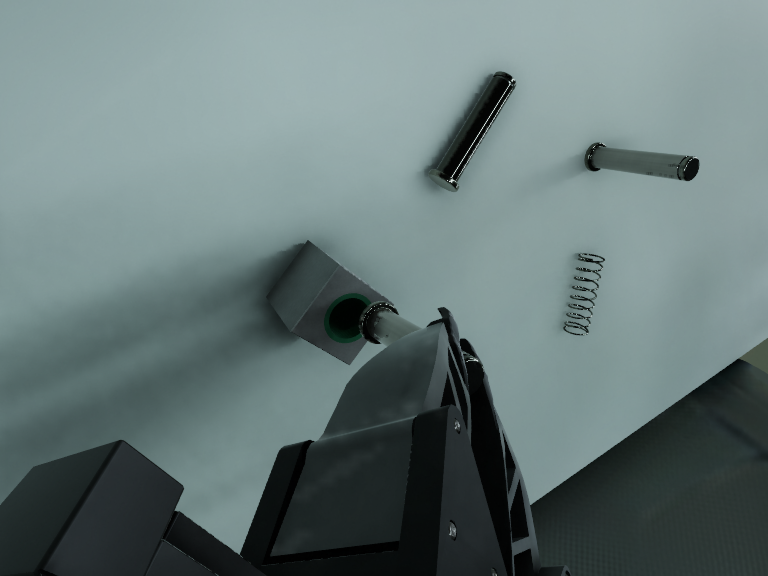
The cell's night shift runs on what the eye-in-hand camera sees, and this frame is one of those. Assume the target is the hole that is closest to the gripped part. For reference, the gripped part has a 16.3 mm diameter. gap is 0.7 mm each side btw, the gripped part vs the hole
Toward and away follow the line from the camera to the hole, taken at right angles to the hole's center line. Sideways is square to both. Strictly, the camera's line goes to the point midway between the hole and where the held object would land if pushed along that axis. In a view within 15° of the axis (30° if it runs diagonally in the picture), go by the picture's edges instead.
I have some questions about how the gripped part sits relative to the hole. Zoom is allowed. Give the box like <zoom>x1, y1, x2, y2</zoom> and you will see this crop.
<zoom>320, 240, 450, 370</zoom>
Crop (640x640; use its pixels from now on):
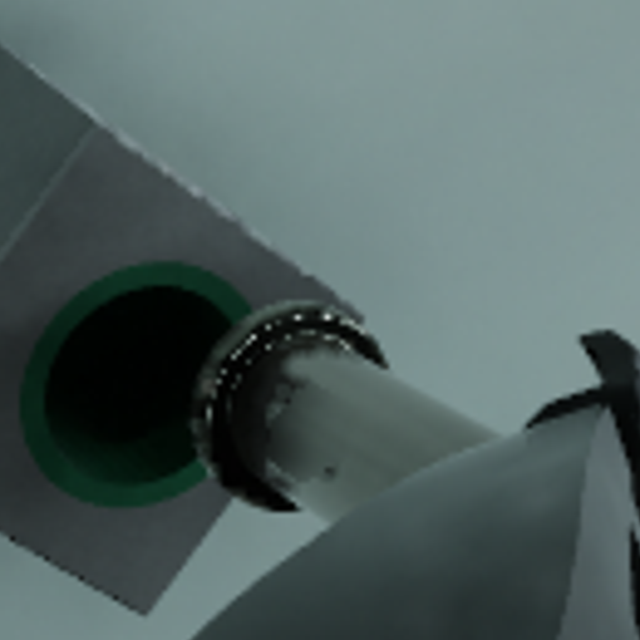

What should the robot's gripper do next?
Tilt the gripped part's back end 5 degrees down in the image and 6 degrees away from the camera, pivoting on its leading end. Shift the gripped part 6.7 mm down in the image. Then slide it straight in.

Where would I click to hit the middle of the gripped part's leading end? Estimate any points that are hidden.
(285, 402)

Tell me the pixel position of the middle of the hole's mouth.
(145, 386)

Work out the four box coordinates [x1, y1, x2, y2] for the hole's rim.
[44, 285, 243, 485]

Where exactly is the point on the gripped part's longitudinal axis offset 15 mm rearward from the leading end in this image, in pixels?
(374, 458)

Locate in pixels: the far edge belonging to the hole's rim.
(211, 446)

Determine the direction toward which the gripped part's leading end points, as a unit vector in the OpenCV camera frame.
[-0.44, -0.21, 0.88]

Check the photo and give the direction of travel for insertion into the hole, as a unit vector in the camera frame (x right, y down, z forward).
[-0.44, -0.33, 0.83]

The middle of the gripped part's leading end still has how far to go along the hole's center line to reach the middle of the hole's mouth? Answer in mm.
15.6 mm

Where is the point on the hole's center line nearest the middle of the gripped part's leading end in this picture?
(224, 464)

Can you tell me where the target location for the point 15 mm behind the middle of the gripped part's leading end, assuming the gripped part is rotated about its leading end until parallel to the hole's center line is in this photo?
(375, 482)

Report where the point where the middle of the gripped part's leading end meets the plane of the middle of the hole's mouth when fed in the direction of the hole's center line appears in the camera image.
(202, 329)
